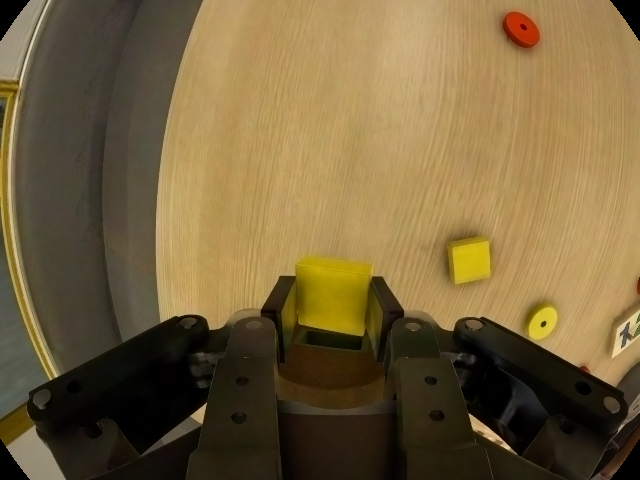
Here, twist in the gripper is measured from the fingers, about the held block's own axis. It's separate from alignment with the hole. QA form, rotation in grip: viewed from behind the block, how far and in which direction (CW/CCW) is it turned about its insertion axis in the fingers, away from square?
16° CW
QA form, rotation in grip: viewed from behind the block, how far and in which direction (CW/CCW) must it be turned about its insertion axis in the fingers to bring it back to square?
16° CCW
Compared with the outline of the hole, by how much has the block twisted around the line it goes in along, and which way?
Clockwise, 4°.
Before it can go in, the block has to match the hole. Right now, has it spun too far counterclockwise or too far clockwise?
clockwise
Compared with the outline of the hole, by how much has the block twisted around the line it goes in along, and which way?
Clockwise, 4°.
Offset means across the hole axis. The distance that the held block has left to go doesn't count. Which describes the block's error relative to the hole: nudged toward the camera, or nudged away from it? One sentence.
It's nudged toward the camera.
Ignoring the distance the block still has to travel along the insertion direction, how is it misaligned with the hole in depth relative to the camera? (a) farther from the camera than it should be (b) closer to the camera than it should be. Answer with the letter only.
b
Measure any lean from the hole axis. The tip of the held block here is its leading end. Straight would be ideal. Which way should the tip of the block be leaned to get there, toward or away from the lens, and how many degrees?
Toward the lens, 7°
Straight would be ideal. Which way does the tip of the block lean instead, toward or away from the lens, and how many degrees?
Away from the lens, 7°
